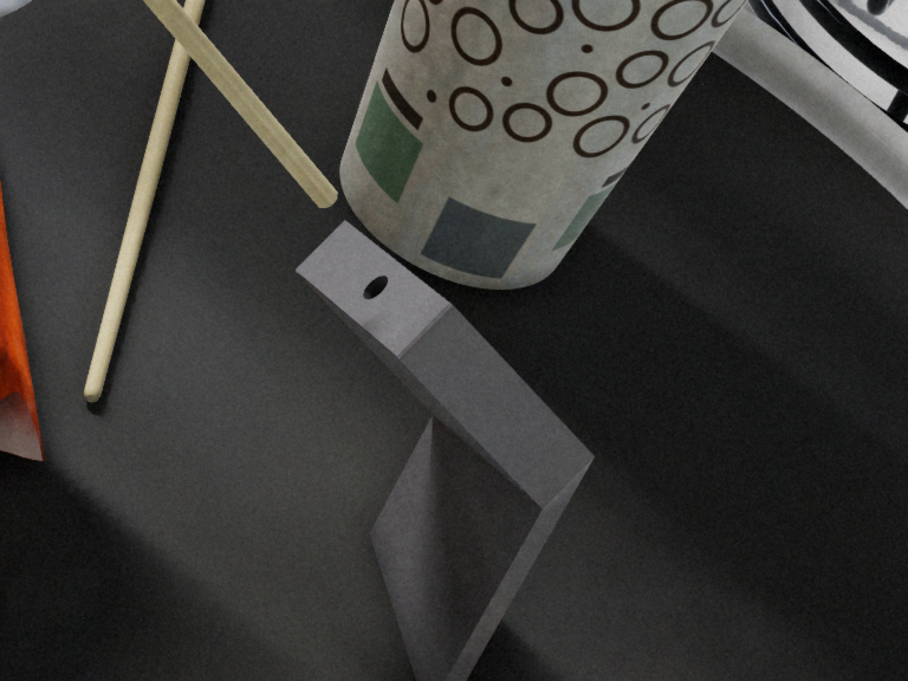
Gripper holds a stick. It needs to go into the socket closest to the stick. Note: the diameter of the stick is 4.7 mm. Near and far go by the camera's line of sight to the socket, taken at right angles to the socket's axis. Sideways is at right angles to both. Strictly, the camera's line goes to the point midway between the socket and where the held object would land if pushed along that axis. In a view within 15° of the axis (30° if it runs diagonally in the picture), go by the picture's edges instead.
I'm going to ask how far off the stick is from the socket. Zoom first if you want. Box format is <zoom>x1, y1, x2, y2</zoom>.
<zoom>190, 70, 470, 350</zoom>
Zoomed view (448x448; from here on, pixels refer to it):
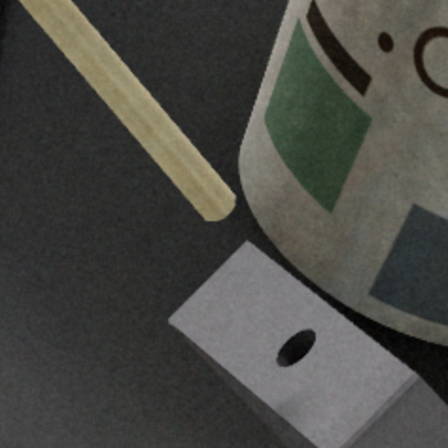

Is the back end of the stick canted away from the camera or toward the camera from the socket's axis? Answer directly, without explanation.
toward

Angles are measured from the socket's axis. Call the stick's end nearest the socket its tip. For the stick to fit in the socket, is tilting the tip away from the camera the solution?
No

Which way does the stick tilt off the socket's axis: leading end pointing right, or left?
left

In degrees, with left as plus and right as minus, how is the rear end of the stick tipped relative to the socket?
-3°
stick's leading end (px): (222, 209)
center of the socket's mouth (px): (296, 348)
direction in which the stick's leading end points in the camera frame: [0.55, 0.65, 0.53]
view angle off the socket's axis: 62 degrees
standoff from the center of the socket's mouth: 21 mm
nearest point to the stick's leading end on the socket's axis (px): (191, 238)
